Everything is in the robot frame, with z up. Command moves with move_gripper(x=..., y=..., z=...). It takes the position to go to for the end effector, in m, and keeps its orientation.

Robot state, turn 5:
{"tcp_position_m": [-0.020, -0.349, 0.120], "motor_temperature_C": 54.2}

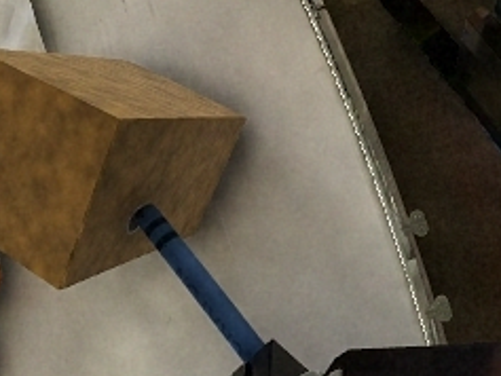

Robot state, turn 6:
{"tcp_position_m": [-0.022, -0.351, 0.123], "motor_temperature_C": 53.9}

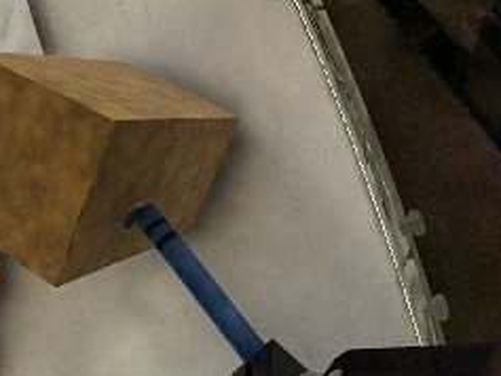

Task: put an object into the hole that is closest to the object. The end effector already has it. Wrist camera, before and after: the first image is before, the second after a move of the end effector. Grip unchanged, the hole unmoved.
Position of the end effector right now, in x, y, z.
[-0.022, -0.351, 0.123]

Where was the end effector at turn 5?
[-0.020, -0.349, 0.120]
